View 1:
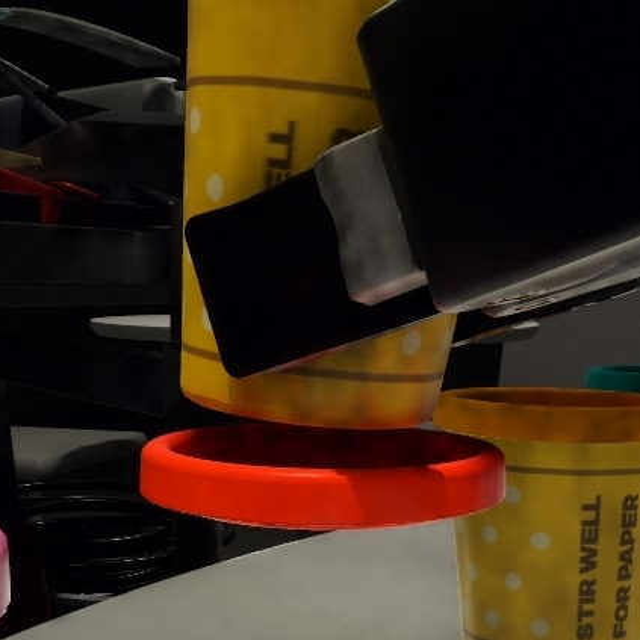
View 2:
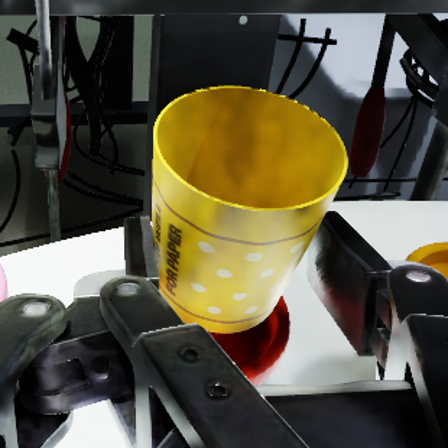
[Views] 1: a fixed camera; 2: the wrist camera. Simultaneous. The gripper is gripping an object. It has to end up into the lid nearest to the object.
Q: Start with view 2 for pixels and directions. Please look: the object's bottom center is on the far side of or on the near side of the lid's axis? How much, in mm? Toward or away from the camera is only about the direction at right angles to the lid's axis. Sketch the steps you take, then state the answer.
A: View 2: bottom at (214, 281), lid at (203, 307)
View 1: bottom at (307, 408), lid at (325, 445)
Let g be the gap along the axis, d the offset away from view 2's camera, and s the offset to the right in view 2
s ≈ 2.1 mm
In view 2 it looks 7.9 mm out along the axis: 0.67 g + 0.75 d - 0.01 s = 7.9
In view 1 it looks 5.4 mm out along the axis: 0.99 g + 0.1 d + 0.09 s = 5.4
Solving: g = 4.6 mm, d = 6.4 mm
=> Far side, 6.4 mm

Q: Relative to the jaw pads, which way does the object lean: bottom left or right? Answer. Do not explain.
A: Left

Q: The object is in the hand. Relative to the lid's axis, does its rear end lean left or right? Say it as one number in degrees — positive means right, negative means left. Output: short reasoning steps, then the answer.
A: Bottom at (214, 281)
50 mm back along its center line: (246, 157)
If it were straight, that would be at (235, 143)
The difference has a component of 12.0 px right
At about 4.08 px/mm, that's 12.0 / 4.08 = 2.9 mm
Its rear end leans asin(2.9 / 50) = 3° that way, so its bottom points left
=> 3

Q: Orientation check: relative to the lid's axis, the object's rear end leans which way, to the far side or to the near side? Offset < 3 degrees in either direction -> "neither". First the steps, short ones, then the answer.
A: If it were straight, the object would be seen about 44° from end-on
It's seen about 39° from end-on
Its rear end leans 44 - 39 = 5° to the near side, so its bottom points to the far side
=> Near side
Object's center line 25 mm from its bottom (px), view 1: (327, 238)
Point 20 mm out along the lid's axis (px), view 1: (326, 304)
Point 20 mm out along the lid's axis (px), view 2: (210, 258)
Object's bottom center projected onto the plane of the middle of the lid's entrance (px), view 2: (213, 292)
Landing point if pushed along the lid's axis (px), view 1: (307, 439)
